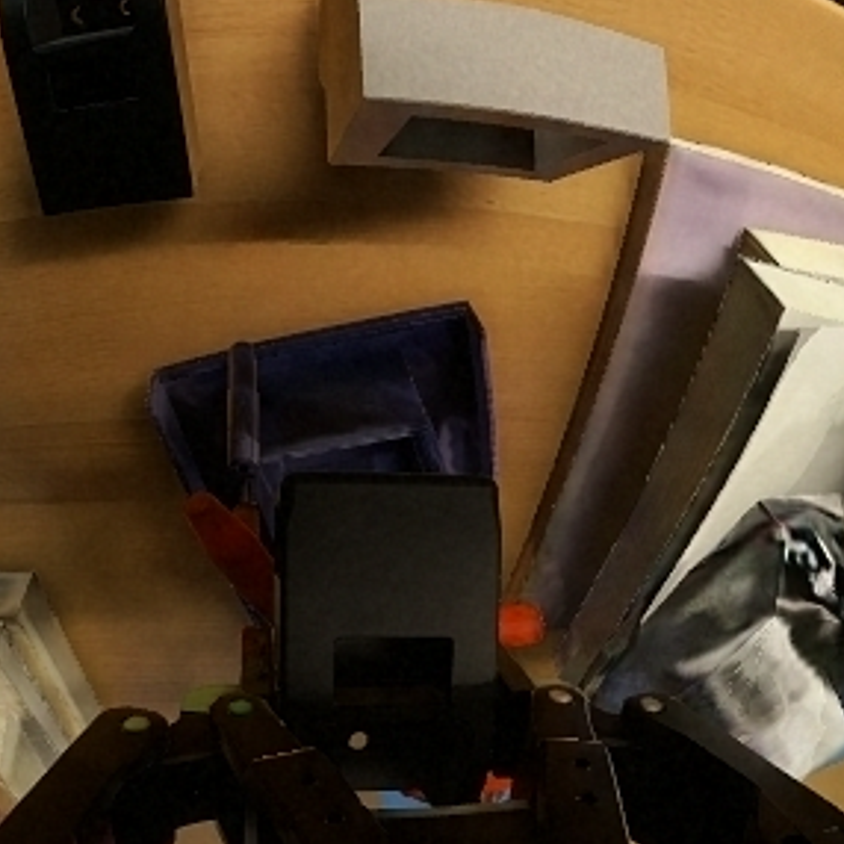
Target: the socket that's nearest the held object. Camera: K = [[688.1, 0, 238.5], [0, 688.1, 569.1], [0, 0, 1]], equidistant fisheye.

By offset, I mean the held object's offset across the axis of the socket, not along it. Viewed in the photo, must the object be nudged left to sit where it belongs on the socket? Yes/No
No
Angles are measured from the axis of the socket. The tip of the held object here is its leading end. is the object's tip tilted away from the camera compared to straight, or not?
yes
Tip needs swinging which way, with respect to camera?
Toward the camera.
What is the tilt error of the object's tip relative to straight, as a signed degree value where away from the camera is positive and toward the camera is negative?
+19°
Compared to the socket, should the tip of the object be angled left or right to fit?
Right.
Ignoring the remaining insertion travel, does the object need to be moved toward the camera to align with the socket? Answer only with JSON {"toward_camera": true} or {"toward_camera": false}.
{"toward_camera": false}
